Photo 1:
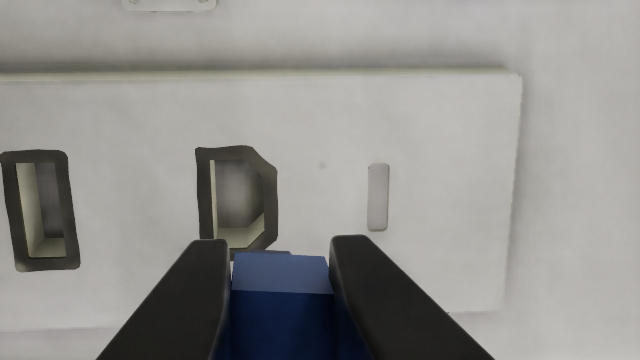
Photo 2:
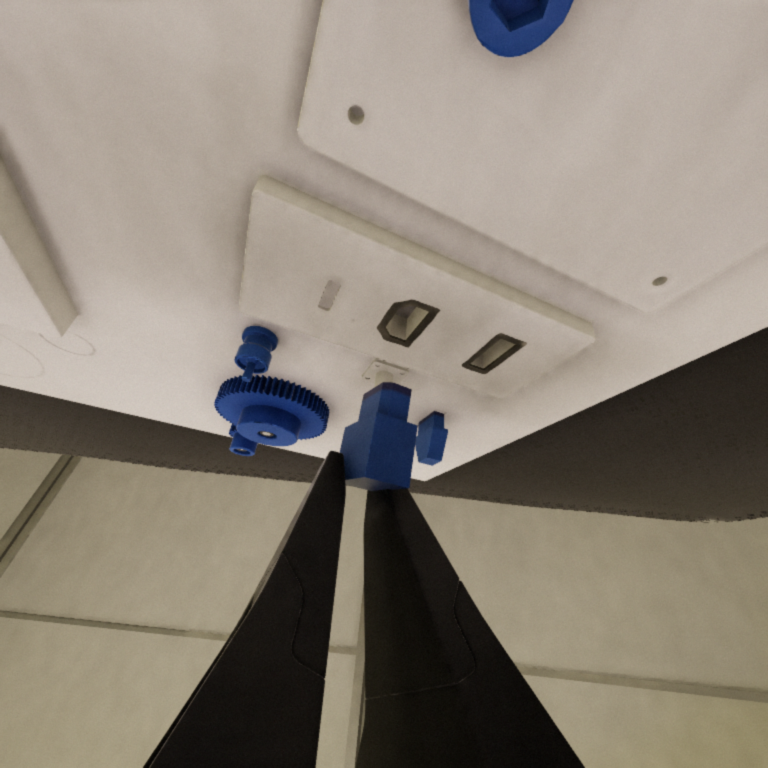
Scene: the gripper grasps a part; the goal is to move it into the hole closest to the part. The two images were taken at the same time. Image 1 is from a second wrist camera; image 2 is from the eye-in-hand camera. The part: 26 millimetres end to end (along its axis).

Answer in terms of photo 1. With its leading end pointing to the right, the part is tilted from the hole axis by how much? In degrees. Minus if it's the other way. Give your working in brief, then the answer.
Leading end at (272, 304)
10 mm back along its center line: (274, 329)
If it were straight, that would be at (274, 339)
The difference has a component of 0.4 px to the right
At about 7.38 px/mm, that's 0.4 / 7.38 = 0.1 mm
Its tail end leans asin(0.1 / 10) = 1° that way, so its leading end points to the left
Final answer: -1
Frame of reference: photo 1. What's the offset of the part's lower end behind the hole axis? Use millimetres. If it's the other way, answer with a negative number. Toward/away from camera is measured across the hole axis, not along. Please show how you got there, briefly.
Photo 1: leading end at (272, 304), hole at (237, 205)
Photo 2: leading end at (384, 392), hole at (404, 323)
Let g be the gap along the axis, d the offset away from photo 1's camera, and s the offset to the right in photo 1
s ≈ 6.5 mm
In photo 1 it looks 14.2 mm out along the axis: 0.34 g + 0.94 d - 0.07 s = 14.2
In photo 2 it looks 19.9 mm out along the axis: 0.75 g - 0.59 d - 0.3 s = 19.9
Solving: g = 32.2 mm, d = 3.9 mm
Final answer: 3.9
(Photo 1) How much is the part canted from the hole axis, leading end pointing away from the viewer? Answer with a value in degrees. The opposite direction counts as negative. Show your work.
Leading end at (272, 304)
10 mm back along its center line: (274, 329)
If it were straight, that would be at (274, 339)
The difference has a component of 9.8 px toward the viewer
At about 6.51 px/mm, that's 9.8 / 6.51 = 1.5 mm
Its tail end leans asin(1.5 / 10) = 9° that way, so its leading end points away from the viewer
Final answer: 9
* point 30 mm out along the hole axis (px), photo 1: (230, 273)
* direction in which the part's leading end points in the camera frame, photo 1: [-0.09, -0.16, 0.98]
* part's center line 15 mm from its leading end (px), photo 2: (375, 443)
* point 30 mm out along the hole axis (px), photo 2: (398, 398)
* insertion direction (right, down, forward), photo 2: [0.09, -0.85, 0.52]
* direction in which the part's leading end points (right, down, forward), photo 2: [0.17, -0.90, 0.40]
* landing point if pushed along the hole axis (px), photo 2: (393, 309)
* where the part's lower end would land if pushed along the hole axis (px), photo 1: (270, 225)
